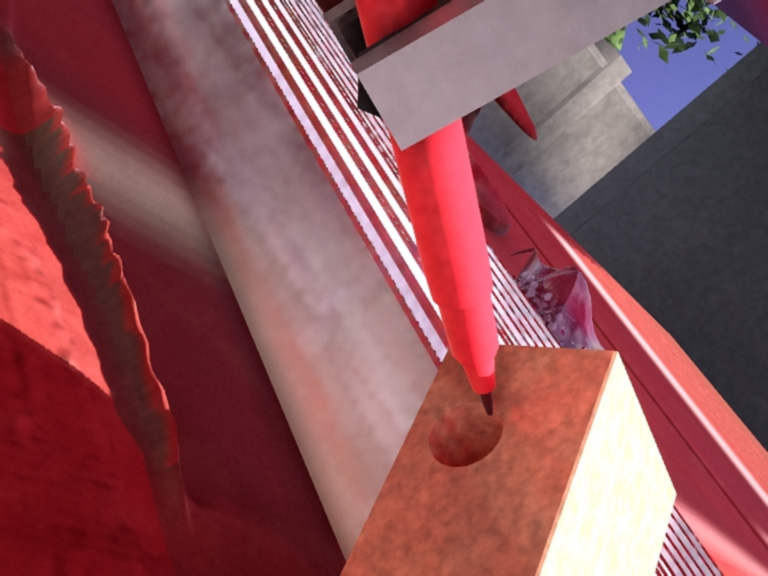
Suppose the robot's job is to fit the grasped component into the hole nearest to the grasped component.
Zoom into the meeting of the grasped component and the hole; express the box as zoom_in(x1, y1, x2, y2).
zoom_in(350, 210, 640, 500)
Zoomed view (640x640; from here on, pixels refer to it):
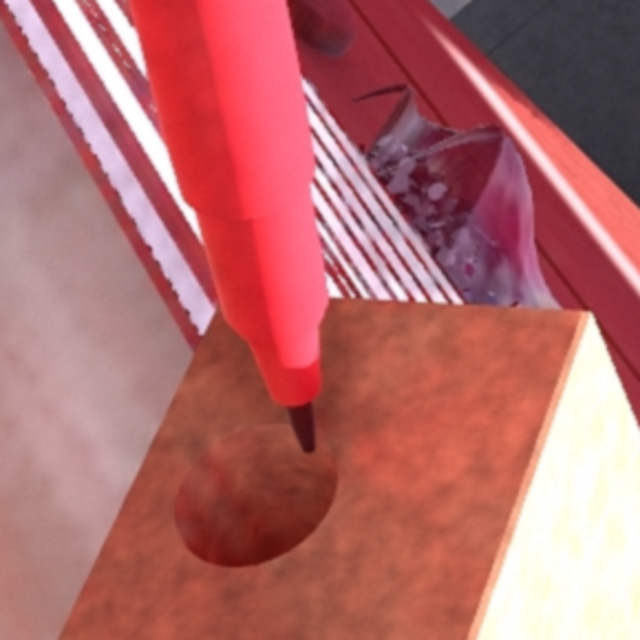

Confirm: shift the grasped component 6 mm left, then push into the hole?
No. Swing the grasped component's back end 12.0° left, pivoting on its leading end. Then make that move, and slide it straight in.

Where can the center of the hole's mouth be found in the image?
(254, 493)

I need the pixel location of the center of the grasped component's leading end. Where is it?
(309, 452)

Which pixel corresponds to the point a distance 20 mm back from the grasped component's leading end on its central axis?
(271, 283)

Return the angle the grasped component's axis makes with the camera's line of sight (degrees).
44.1

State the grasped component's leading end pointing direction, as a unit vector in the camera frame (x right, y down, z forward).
[0.22, 0.77, 0.60]

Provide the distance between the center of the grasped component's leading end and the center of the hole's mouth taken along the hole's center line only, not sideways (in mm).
1

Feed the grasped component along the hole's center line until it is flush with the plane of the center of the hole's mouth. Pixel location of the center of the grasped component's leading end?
(314, 461)
